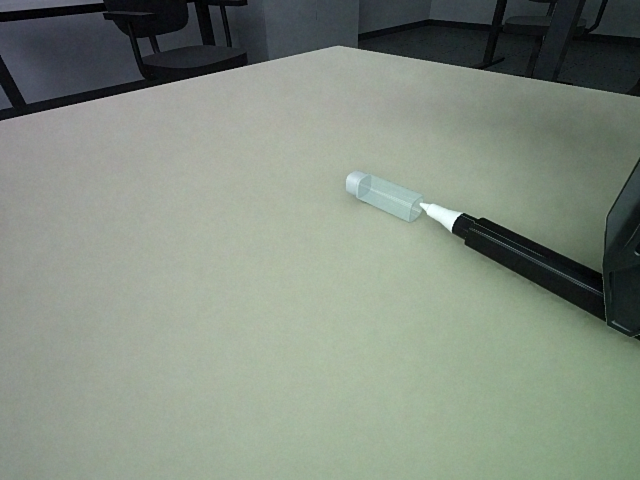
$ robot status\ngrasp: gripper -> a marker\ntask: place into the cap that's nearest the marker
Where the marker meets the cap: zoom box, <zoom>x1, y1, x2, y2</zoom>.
<zoom>390, 160, 490, 260</zoom>
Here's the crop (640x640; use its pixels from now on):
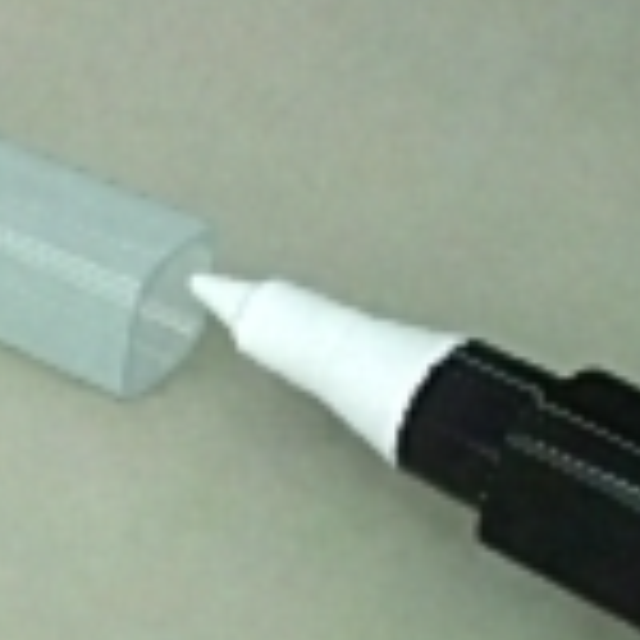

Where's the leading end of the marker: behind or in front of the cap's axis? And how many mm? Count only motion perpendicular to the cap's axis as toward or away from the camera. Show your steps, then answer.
Leading end at (190, 278), cap at (172, 312)
Gap along the axis ≈ 1.4 mm
Pushed straight in, it lands at (170, 270)
Its miss has a component of 19.8 px toward the viewer
Scale that way ≈ 6.26 px/mm
Offset = 19.8 / 6.26 = 3.2 mm
Answer: in front, 3.2 mm

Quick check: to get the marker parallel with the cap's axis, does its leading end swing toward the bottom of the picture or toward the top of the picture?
down

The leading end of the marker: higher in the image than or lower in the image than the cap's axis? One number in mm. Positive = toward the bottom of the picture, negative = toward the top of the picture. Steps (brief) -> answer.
Leading end at (190, 278), cap at (172, 312)
Gap along the axis ≈ 1.4 mm
Pushed straight in, it lands at (170, 270)
Its miss has a component of 38.0 px toward the top of the picture
Scale that way ≈ 16.68 px/mm
Offset = 38.0 / 16.68 = 2.3 mm
Answer: -2.3

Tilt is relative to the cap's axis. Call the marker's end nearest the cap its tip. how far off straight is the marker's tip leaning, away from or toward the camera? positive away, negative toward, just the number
+7°

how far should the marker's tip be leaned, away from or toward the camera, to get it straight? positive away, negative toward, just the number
-7°

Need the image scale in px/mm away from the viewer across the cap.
6.1

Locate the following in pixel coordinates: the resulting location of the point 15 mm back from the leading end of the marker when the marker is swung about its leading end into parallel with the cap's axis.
(422, 375)

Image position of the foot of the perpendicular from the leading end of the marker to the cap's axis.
(191, 320)

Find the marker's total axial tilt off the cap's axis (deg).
8 degrees
